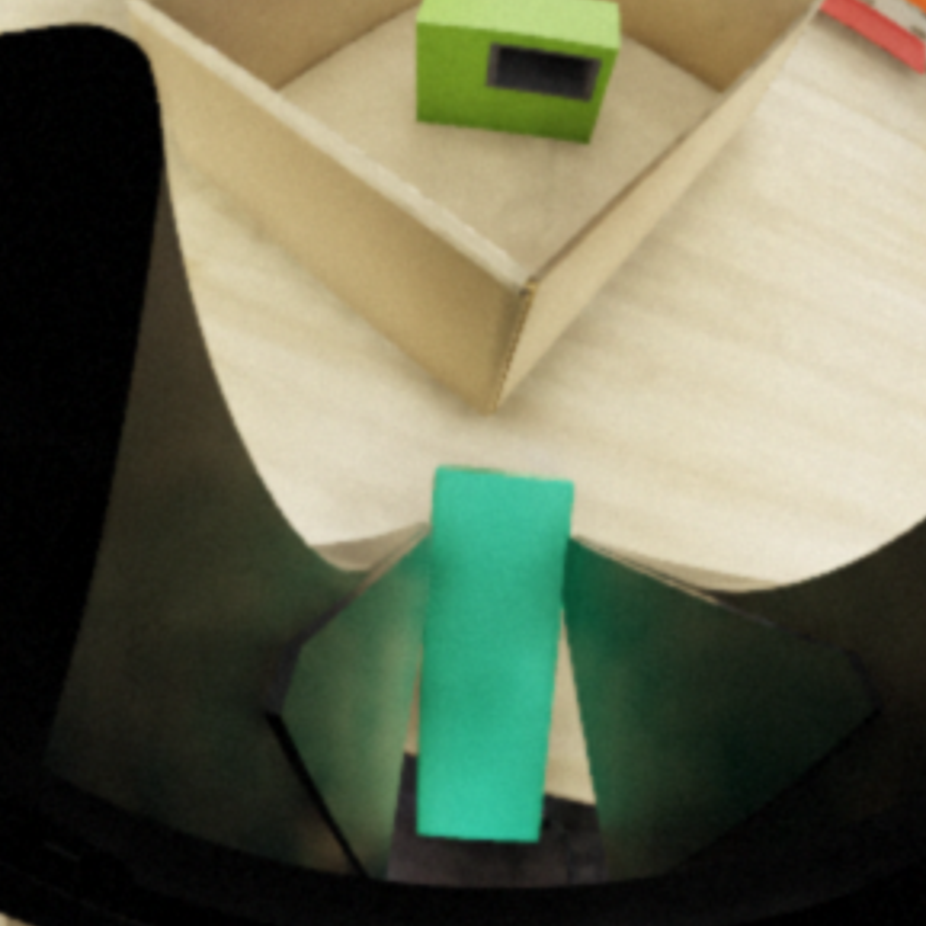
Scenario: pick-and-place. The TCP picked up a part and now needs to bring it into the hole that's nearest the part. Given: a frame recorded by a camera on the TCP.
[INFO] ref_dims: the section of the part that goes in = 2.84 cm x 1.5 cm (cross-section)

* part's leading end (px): [504, 472]
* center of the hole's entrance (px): [542, 72]
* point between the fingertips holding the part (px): [493, 546]
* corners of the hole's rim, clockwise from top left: [498, 46], [593, 61], [583, 97], [493, 84]
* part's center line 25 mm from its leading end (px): [494, 585]
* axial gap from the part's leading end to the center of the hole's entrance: 124.0 mm
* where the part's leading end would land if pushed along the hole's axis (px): [541, 72]
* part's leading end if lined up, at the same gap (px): [505, 472]
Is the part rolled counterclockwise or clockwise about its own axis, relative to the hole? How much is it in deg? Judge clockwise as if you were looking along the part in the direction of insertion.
1° counterclockwise
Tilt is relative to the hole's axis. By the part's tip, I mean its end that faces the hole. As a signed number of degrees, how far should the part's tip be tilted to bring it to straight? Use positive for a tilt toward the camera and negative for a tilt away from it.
-18°
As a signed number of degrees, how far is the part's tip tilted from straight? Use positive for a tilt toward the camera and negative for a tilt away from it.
+18°
